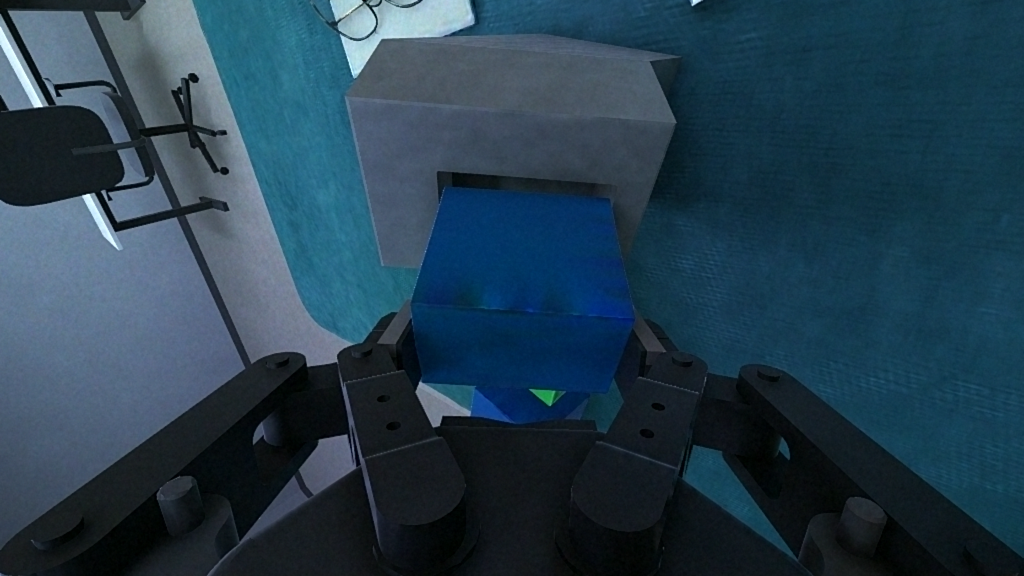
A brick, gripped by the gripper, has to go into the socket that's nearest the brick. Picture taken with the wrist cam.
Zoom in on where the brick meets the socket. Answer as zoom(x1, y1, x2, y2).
zoom(340, 150, 670, 480)
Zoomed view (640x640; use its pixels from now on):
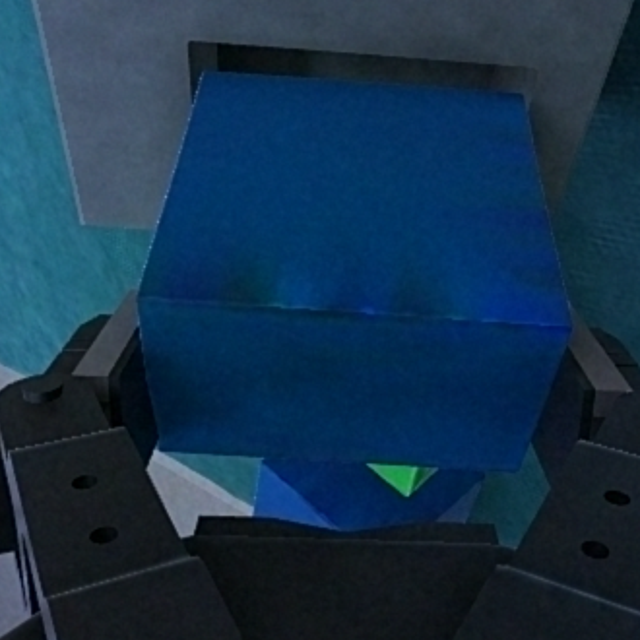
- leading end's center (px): (356, 159)
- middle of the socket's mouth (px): (355, 141)
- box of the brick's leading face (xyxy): [202, 68, 525, 236]
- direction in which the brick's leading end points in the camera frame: [0.03, -0.69, 0.72]
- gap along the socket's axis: 2.8 mm
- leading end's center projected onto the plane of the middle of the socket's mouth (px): (356, 150)
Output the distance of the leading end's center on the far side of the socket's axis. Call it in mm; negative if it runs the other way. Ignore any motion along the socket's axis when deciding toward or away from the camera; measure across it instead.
2.6
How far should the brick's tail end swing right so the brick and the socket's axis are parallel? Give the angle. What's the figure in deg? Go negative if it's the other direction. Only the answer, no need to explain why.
0
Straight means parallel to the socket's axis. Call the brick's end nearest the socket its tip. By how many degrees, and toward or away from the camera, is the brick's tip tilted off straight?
4 degrees, away from the camera.
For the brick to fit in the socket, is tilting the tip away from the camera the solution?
No
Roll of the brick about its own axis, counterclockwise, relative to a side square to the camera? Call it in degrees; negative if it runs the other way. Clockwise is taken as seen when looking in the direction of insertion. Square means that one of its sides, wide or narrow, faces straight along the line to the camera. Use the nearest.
-4
